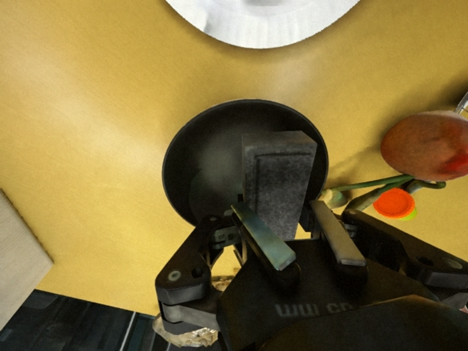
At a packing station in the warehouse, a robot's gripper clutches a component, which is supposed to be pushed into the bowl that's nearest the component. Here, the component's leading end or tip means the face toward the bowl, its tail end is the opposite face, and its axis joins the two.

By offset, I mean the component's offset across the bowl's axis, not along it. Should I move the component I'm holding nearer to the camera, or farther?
I should move it nearer.
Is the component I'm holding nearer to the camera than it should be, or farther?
It's farther than it should be.
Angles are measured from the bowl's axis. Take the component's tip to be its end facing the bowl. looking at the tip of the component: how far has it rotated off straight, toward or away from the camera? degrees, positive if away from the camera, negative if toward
+3°
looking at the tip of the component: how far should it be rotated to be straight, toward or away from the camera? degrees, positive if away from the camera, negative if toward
-3°
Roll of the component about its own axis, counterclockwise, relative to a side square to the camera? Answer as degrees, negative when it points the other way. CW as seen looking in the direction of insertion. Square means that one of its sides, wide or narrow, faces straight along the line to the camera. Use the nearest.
-18
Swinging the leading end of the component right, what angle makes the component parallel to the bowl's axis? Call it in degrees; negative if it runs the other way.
-1
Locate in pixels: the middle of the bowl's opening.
[246, 187]
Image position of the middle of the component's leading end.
[266, 191]
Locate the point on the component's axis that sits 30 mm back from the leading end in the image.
[273, 212]
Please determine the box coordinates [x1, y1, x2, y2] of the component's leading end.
[241, 130, 301, 233]
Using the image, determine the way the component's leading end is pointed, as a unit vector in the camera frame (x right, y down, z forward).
[-0.03, -0.52, 0.85]
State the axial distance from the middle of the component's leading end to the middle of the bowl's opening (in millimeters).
6.6 mm
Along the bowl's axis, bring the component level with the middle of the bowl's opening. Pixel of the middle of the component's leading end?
[265, 187]
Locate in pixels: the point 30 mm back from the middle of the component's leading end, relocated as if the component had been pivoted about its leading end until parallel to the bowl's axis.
[273, 213]
